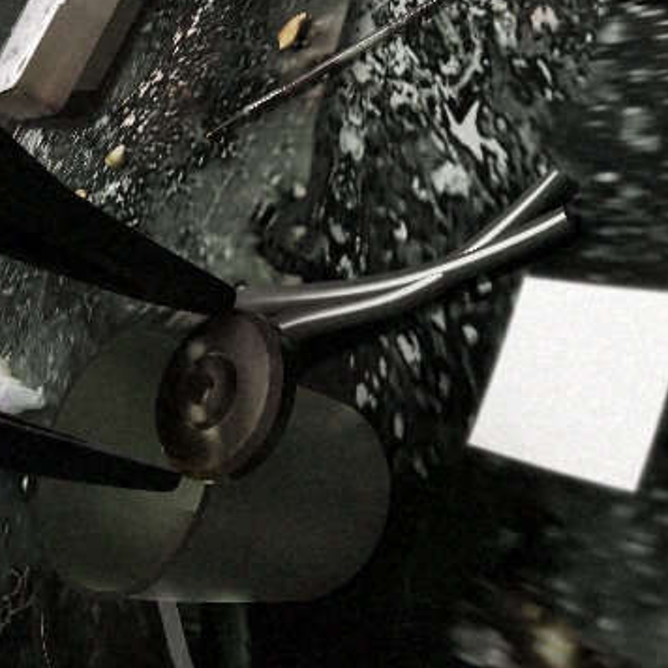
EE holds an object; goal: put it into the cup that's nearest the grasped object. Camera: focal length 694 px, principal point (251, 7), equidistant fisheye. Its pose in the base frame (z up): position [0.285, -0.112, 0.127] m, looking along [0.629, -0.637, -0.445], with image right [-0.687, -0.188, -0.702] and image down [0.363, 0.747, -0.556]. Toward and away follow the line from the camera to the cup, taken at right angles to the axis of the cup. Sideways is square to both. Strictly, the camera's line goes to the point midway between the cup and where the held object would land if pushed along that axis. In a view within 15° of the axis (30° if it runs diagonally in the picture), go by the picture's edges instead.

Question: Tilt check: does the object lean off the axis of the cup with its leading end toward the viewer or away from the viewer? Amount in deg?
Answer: 1° toward
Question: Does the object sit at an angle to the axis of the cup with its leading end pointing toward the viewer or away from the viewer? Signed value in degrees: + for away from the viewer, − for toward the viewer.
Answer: -1
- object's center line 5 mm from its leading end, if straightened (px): (210, 391)
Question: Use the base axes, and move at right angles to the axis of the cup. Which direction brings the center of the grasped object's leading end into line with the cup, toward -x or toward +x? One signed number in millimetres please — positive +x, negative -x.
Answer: 31
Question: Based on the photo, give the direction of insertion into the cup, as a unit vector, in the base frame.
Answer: [0.00, 0.00, -1.00]
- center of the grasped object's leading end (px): (232, 398)
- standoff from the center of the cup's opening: 1 mm
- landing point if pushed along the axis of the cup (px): (234, 399)
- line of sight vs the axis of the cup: 56°
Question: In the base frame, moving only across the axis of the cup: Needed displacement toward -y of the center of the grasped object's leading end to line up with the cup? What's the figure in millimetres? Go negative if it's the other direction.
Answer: -15
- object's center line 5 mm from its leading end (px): (210, 391)
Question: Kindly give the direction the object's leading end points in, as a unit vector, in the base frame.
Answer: [-0.02, 0.00, -1.00]
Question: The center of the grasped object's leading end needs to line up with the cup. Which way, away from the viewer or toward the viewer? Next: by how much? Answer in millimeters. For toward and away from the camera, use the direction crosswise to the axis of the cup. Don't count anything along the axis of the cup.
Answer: 29 mm away
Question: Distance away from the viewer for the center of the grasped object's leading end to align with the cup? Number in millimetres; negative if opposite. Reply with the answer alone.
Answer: 29
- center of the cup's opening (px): (114, 458)
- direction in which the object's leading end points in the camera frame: [0.71, 0.55, 0.44]
